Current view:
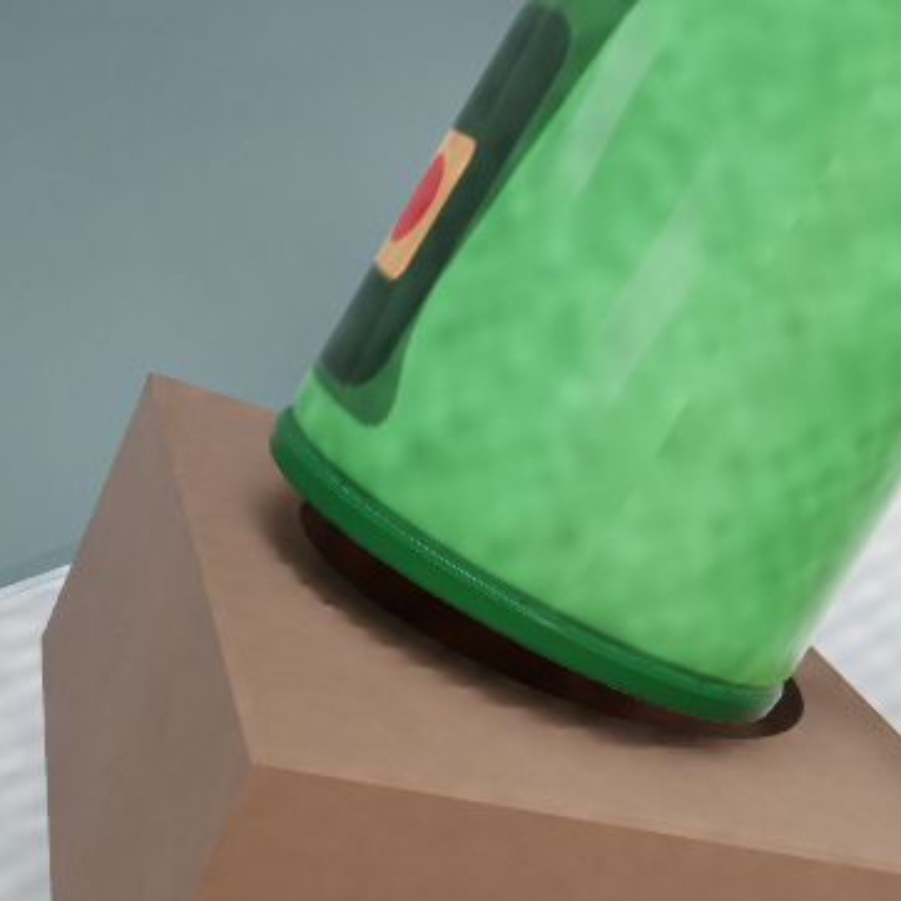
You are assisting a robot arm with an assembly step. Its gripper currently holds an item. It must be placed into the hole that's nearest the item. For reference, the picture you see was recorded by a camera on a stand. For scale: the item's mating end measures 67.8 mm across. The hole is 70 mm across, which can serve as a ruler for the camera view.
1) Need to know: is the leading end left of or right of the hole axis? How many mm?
5 mm left

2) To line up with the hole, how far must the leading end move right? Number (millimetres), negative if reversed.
5

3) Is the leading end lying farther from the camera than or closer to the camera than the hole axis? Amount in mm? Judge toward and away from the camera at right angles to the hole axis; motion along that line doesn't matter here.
14 mm closer

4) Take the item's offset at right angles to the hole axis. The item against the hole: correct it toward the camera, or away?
away

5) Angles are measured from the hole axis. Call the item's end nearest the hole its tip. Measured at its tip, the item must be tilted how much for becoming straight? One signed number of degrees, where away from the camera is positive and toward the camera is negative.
+5°

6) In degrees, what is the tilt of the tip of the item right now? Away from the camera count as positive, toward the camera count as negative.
-5°

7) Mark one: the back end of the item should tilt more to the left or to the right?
left
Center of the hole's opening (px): (566, 601)
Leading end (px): (532, 574)
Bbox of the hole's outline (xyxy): [300, 480, 803, 738]
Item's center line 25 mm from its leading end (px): (639, 398)
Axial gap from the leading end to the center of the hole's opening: 6 mm
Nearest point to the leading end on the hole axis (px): (584, 563)
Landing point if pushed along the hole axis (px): (513, 615)
